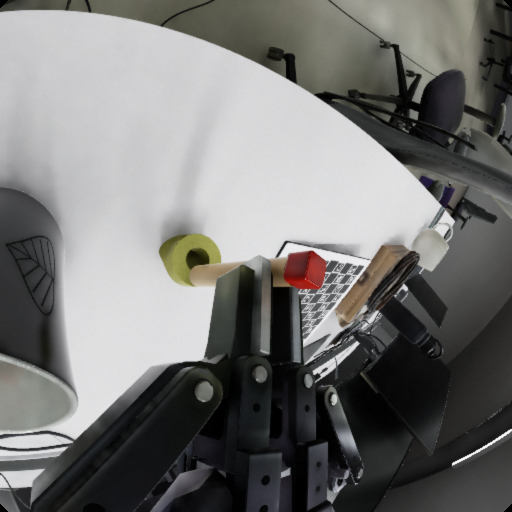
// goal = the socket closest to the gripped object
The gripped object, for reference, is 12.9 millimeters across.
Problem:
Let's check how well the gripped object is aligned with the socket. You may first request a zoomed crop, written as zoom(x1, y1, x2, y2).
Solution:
zoom(150, 230, 250, 330)
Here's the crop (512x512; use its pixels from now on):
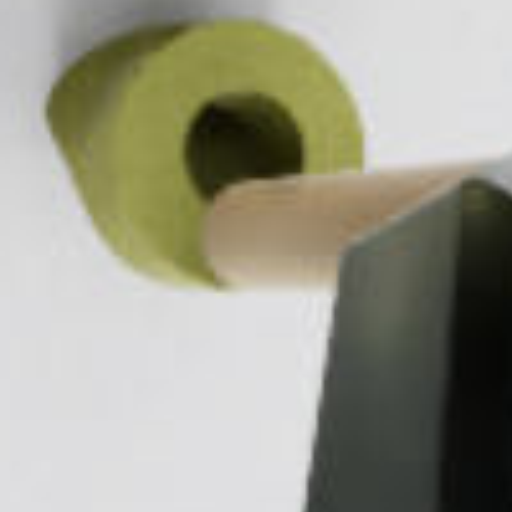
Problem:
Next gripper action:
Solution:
Tilt the gripped object's back end 5° towards the camera, pivoting on its leading end. Move the gripped object 10.0 mm up in the image and 4.4 mm away from the camera. Then push it straight in.
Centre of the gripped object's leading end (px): x=251, y=236
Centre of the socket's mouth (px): x=245, y=153
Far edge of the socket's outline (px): x=304, y=144
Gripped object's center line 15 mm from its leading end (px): x=314, y=233
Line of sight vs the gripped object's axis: 27°
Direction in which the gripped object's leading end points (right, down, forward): [-0.65, 0.09, 0.76]
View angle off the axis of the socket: 22°
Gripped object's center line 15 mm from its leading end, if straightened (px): x=303, y=232
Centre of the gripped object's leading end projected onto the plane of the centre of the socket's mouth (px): x=226, y=238
